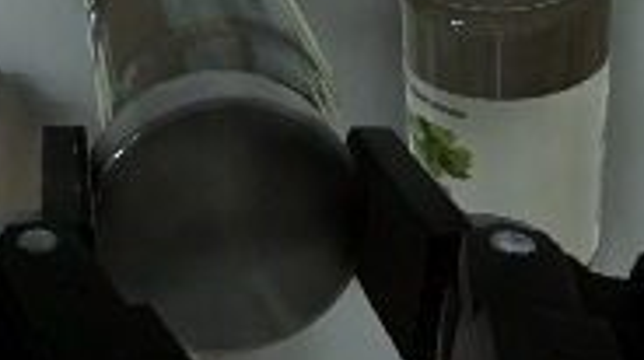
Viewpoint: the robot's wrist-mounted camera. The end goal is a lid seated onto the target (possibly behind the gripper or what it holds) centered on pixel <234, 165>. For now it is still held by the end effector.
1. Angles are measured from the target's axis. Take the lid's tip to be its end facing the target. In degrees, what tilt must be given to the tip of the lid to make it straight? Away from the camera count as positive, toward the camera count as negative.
-13.1°
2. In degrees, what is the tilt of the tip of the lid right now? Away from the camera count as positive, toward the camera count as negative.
+13.1°
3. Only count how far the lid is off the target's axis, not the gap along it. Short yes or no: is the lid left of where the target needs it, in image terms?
Yes
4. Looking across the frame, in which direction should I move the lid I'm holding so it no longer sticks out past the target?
To the right.
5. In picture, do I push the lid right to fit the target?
Yes
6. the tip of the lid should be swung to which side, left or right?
right
